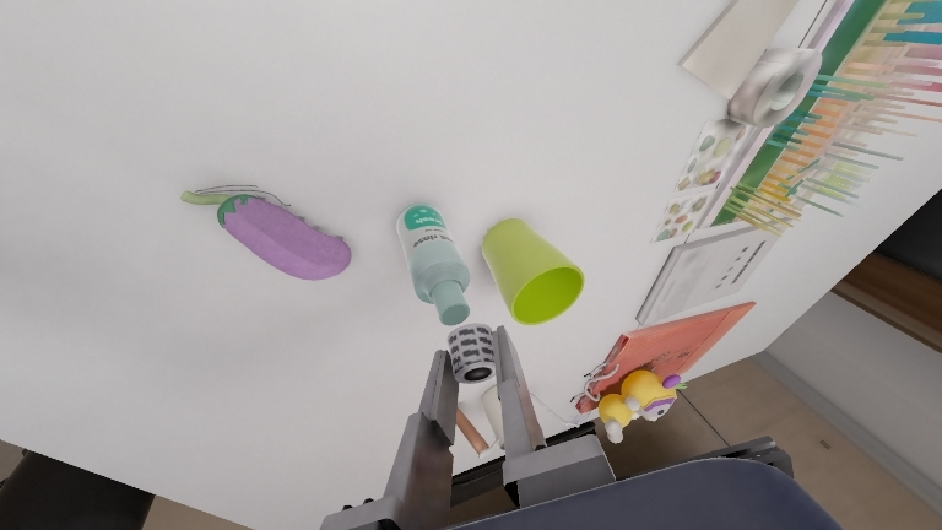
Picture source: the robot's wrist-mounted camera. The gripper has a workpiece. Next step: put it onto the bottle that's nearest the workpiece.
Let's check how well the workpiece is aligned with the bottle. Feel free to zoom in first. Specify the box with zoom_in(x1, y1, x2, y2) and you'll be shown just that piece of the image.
zoom_in(400, 260, 530, 390)
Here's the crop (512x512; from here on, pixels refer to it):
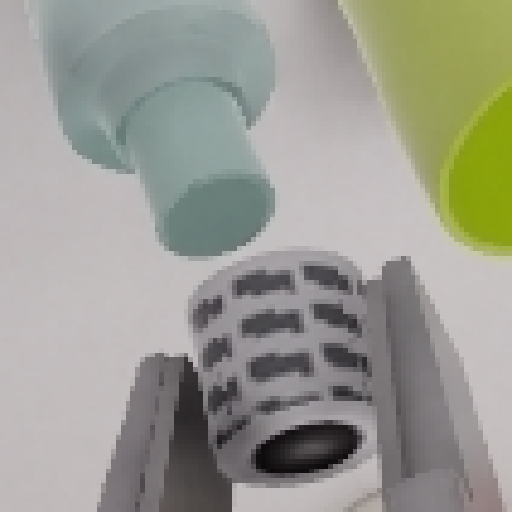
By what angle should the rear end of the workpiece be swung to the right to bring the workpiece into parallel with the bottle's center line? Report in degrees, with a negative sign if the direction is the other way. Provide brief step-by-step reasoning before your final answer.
Leading end at (275, 301)
20 mm back along its center line: (303, 427)
If it were straight, that would be at (321, 416)
The difference has a component of 21.6 px to the left
At about 7.31 px/mm, that's 21.6 / 7.31 = 3.0 mm
Its rear end leans asin(3.0 / 20) = 9° that way, so its leading end points to the right
=> 9
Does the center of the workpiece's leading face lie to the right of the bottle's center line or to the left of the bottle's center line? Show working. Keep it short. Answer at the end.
Leading end at (275, 301), bottle at (217, 216)
Gap along the axis ≈ 17.7 mm
Pushed straight on, it lands at (241, 214)
Its miss has a component of 22.5 px to the right
Scale that way ≈ 6.27 px/mm
Offset = 22.5 / 6.27 = 3.6 mm
=> right
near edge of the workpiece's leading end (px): (257, 254)
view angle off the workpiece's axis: 59°
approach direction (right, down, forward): [-0.32, -0.61, 0.73]
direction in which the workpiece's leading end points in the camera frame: [-0.19, -0.70, 0.69]
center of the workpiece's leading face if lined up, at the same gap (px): (250, 303)
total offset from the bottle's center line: 4.1 mm
